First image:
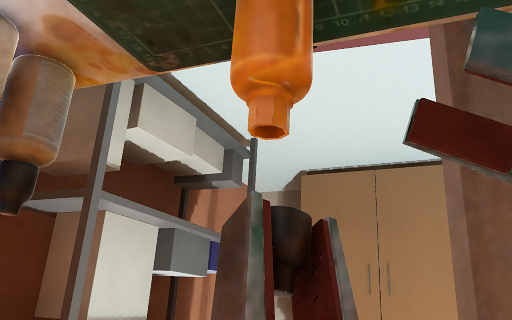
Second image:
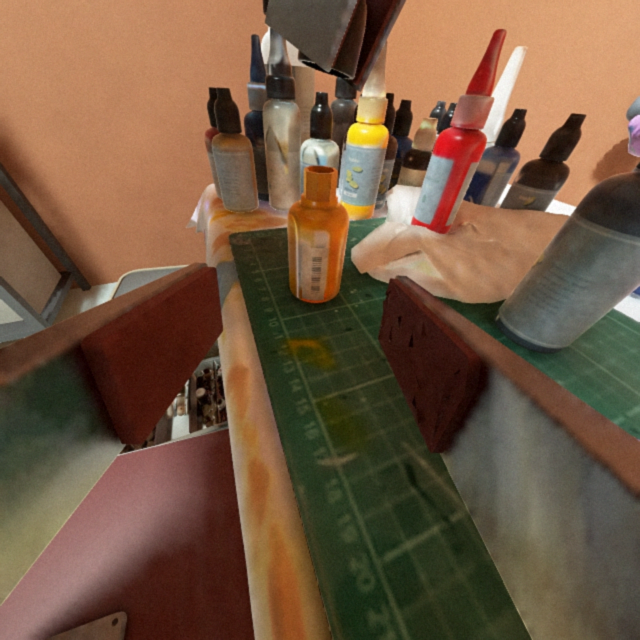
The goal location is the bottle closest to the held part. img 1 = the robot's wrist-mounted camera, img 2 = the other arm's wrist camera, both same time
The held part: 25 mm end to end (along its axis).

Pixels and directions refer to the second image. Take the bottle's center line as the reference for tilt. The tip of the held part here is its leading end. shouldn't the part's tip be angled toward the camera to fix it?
no
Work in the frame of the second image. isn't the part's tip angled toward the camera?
yes
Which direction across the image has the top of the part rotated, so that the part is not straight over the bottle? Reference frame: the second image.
Right
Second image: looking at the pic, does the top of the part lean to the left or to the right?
right
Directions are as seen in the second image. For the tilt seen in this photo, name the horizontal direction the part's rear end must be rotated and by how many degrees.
Left, 10°
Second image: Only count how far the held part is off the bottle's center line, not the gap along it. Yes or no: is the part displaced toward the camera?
Yes
